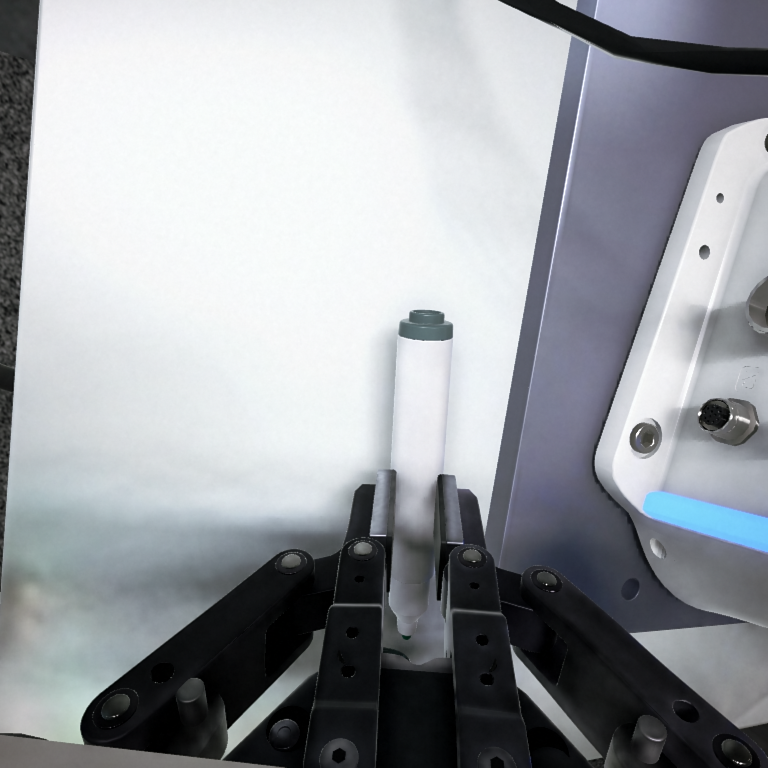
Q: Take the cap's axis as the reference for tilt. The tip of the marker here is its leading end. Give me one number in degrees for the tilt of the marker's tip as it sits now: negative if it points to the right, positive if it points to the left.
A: -4°
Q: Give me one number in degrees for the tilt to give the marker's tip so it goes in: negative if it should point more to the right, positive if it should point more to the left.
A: +4°
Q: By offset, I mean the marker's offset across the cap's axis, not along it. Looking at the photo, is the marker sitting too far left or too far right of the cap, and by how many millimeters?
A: Too far right, 5.3 mm
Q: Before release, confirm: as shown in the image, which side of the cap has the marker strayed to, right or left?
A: Right
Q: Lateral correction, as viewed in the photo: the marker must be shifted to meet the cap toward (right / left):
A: Left
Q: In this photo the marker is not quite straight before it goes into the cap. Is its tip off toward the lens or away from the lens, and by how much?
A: Away from the lens, 11°
